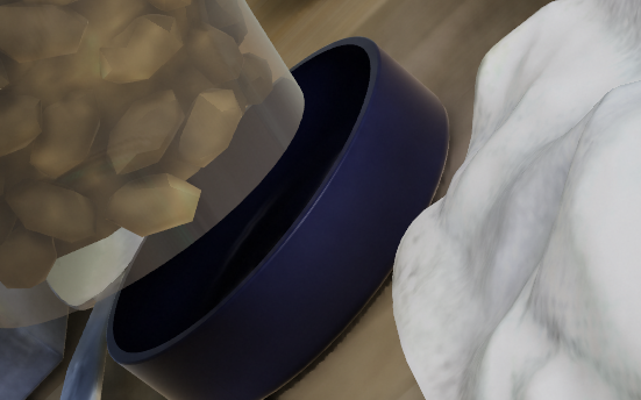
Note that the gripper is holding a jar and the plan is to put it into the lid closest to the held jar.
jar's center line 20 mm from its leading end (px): [64, 96]
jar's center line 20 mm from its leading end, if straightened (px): [36, 118]

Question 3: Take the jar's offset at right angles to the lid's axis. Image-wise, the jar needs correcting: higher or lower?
Higher

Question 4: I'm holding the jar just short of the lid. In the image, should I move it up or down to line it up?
up

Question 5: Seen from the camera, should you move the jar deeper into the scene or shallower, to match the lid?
Deeper

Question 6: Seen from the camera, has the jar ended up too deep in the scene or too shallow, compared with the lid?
Too shallow
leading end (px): [138, 196]
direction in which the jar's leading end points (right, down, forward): [0.49, 0.78, 0.38]

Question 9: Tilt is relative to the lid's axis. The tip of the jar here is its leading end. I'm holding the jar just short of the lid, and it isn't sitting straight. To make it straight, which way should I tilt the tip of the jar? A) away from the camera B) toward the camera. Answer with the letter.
B

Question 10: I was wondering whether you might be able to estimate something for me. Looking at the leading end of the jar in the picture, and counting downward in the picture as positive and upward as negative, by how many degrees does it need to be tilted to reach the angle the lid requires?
-15°
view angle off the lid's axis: 73°
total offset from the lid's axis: 0.0111 m
